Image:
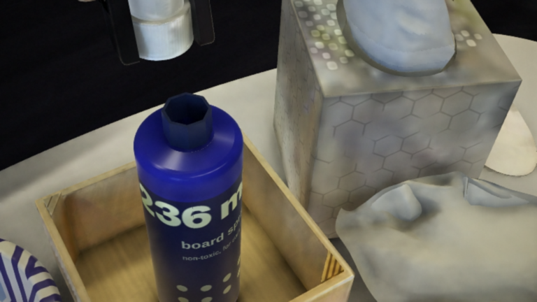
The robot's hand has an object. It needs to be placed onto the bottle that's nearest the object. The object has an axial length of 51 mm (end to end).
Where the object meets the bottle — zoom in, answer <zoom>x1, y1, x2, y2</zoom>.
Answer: <zoom>40, 0, 240, 200</zoom>
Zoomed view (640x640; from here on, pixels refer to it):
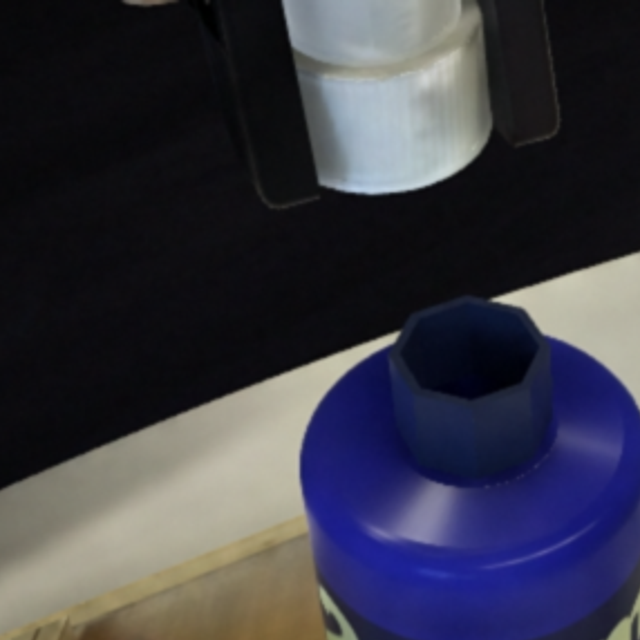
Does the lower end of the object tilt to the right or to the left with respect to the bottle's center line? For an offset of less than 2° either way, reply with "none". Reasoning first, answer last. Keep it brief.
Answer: Lower end at x=383, y=124
10 mm back along its center line: x=375, y=60
If it were straight, that would be at x=377, y=60
The difference has a component of 1.9 px to the left
At about 8.14 px/mm, that's 1.9 / 8.14 = 0.2 mm
Its back end leans asin(0.2 / 10) = 1° that way, so its lower end points to the right
So: none
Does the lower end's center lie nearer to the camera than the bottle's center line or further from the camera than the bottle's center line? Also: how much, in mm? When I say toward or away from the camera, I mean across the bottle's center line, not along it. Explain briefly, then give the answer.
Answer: Lower end at x=383, y=124, bottle at x=470, y=349
Gap along the axis ≈ 33.4 mm
Pushed straight on, it lands at x=402, y=315
Its miss has a component of 39.2 px further from the camera
Scale that way ≈ 4.98 px/mm
Offset = 39.2 / 4.98 = 7.9 mm
So: further, 7.9 mm
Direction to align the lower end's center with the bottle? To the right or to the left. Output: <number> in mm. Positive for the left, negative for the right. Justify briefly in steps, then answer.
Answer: Lower end at x=383, y=124, bottle at x=470, y=349
Gap along the axis ≈ 33.4 mm
Pushed straight on, it lands at x=402, y=315
Its miss has a component of 64.7 px to the left
Scale that way ≈ 7.26 px/mm
Offset = 64.7 / 7.26 = 8.9 mm
So: -8.9
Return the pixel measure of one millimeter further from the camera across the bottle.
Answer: 5.1
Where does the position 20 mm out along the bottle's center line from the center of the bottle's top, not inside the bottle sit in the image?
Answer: x=462, y=240
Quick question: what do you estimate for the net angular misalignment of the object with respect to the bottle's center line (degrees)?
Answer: 1°
